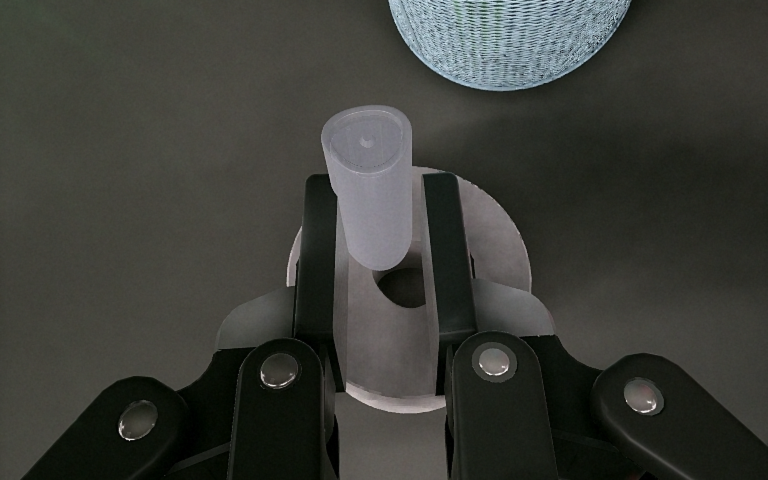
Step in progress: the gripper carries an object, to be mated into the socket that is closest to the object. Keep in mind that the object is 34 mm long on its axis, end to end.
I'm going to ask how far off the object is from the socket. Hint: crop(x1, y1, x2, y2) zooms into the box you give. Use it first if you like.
crop(240, 70, 490, 320)
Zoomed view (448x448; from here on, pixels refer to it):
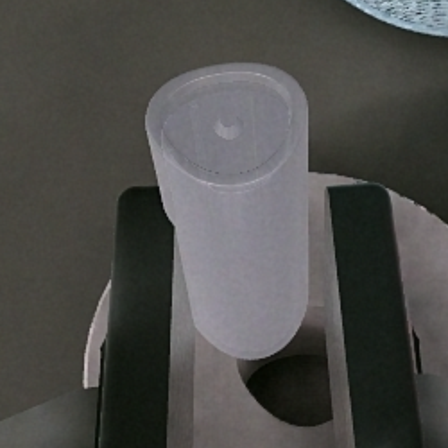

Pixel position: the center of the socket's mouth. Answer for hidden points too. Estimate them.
x=301, y=362

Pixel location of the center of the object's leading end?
x=248, y=303

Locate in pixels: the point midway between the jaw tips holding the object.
x=245, y=238

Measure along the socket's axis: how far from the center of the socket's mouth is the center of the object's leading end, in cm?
1.62 cm

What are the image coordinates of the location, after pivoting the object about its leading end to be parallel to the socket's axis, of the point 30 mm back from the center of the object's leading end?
x=236, y=184

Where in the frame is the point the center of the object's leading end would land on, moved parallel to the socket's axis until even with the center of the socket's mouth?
x=252, y=347

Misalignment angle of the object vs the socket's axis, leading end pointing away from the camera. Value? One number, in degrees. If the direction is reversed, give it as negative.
-8

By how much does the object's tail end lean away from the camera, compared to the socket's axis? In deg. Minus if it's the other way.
8

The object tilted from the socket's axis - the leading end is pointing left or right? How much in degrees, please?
right, 1 degree

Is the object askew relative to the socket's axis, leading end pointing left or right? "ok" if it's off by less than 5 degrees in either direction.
ok

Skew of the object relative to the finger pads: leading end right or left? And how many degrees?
right, 1 degree
